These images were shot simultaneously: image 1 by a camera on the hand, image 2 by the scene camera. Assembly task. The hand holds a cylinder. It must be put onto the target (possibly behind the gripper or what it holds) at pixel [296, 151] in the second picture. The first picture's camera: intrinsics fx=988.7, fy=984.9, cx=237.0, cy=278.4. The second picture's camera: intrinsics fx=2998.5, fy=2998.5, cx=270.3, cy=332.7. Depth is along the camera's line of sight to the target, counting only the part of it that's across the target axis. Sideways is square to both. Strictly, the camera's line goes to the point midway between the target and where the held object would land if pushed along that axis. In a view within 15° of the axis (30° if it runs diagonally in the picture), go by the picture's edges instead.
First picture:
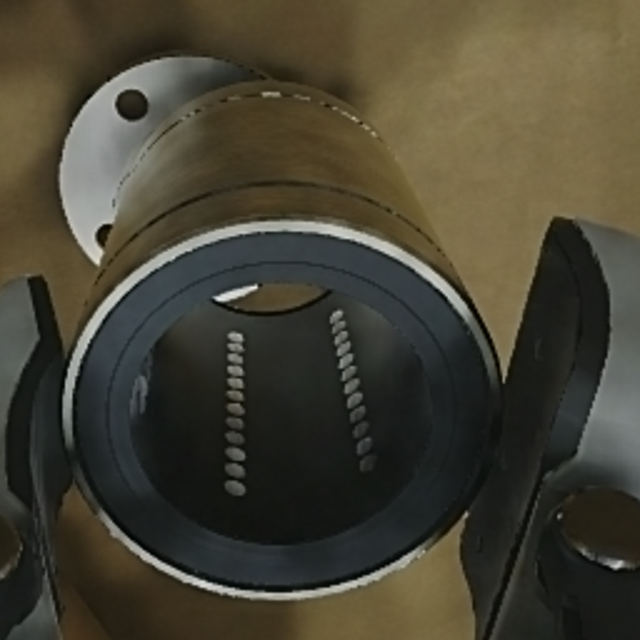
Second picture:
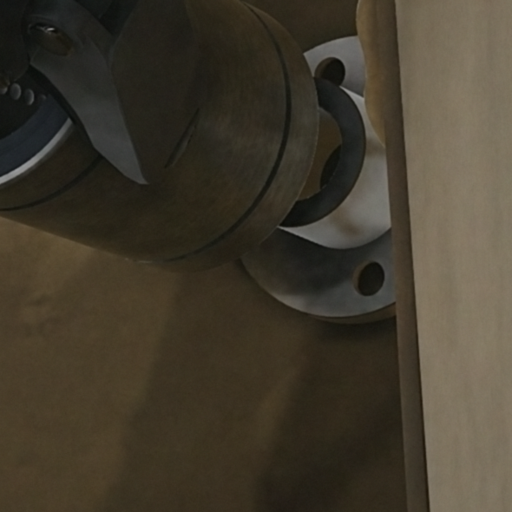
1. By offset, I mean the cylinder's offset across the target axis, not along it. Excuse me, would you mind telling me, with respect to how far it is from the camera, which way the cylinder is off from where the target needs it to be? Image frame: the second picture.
Too far from the camera
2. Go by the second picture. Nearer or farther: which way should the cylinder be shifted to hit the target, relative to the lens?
Nearer
